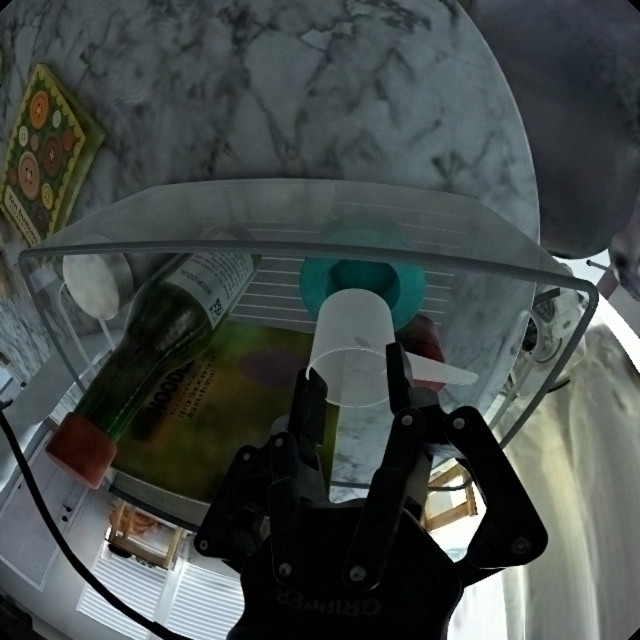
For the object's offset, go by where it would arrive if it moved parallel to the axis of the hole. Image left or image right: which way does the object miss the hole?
Image left
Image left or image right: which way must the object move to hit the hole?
Image right
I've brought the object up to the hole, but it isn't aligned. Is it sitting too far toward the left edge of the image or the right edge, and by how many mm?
The left edge, 3.4 mm
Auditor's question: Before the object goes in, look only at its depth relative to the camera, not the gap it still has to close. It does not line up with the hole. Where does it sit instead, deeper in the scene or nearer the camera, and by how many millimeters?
Deeper in the scene, 13.2 mm
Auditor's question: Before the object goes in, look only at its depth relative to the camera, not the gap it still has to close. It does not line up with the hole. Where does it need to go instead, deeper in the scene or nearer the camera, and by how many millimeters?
Nearer the camera, 13.2 mm
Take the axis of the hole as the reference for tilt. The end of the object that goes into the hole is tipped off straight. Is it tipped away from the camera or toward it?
toward
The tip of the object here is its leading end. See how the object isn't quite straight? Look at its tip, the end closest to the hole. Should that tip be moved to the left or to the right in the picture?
Right
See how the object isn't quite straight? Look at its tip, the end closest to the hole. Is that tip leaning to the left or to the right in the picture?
Left
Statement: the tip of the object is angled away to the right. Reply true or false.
false
